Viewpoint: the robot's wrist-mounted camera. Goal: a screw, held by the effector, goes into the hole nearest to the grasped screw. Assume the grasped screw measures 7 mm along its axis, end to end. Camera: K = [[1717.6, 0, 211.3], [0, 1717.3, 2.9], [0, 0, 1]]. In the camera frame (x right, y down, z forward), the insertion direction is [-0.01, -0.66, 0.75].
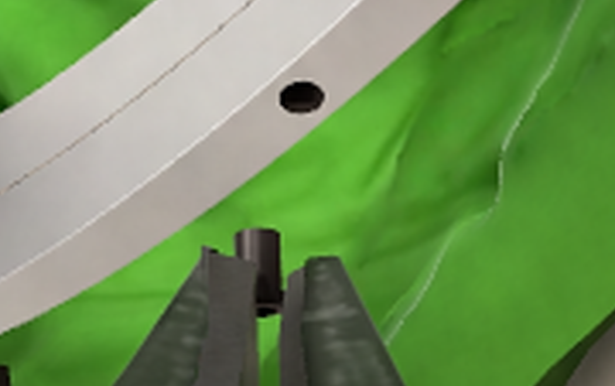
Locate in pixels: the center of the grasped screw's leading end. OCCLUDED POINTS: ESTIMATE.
[256, 235]

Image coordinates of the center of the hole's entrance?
[301, 97]

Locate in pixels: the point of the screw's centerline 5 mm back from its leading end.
[259, 288]

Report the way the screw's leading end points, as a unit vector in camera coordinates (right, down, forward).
[-0.03, -0.89, 0.46]

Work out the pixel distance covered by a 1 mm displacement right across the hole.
10.3

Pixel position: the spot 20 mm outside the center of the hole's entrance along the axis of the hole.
[313, 255]

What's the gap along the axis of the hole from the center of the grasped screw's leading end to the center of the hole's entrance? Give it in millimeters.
17.4 mm

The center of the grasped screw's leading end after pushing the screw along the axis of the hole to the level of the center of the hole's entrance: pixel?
[251, 99]

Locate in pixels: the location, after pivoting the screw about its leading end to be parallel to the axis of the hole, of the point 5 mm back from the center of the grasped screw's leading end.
[258, 278]

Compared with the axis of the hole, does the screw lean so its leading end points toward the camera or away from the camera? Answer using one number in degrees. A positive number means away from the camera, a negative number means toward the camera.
-22
